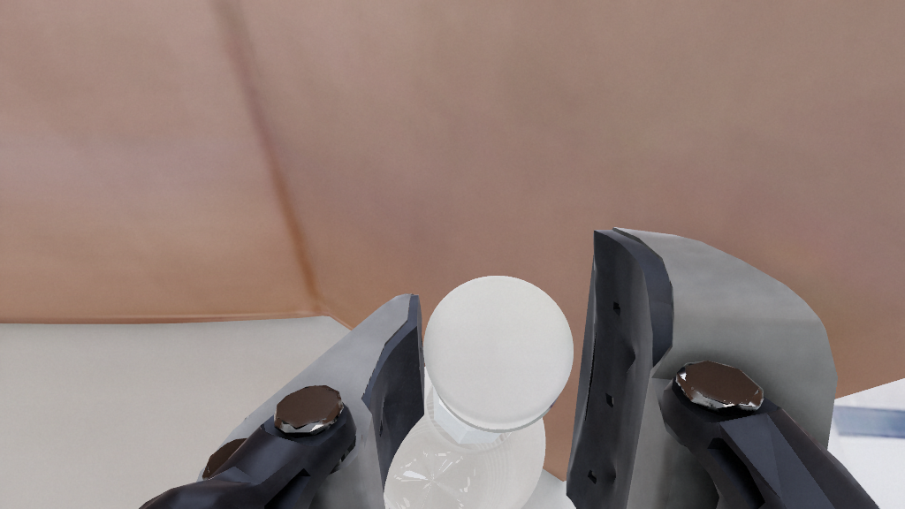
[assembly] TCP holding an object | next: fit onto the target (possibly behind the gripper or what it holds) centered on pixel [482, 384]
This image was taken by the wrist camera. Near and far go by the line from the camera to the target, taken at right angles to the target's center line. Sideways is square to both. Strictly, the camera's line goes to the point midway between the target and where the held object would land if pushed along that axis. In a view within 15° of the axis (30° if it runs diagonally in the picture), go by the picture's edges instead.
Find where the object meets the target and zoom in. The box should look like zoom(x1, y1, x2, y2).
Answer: zoom(330, 230, 550, 450)
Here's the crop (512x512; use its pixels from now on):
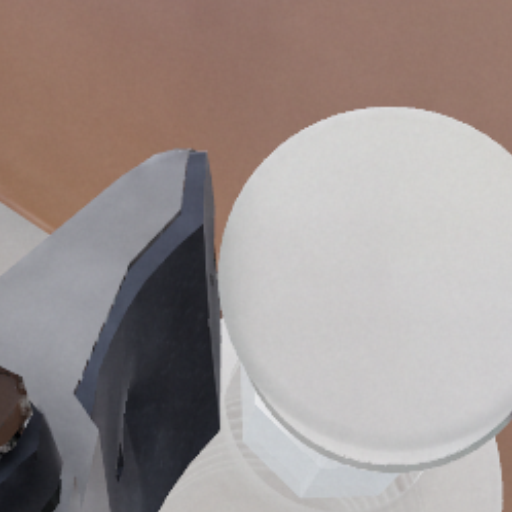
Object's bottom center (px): [389, 307]
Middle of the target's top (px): [355, 361]
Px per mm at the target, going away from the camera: 8.1
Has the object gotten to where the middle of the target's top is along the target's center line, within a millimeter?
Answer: No
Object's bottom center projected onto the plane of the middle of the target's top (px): [357, 361]
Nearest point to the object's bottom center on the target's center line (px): [387, 306]
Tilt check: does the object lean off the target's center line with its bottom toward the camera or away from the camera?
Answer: Away
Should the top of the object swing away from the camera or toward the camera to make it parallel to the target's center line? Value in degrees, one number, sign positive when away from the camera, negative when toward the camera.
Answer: +13
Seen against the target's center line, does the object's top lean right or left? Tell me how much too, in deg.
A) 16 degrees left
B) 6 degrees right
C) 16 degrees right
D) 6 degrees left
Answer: D
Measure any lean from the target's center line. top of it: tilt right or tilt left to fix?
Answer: right
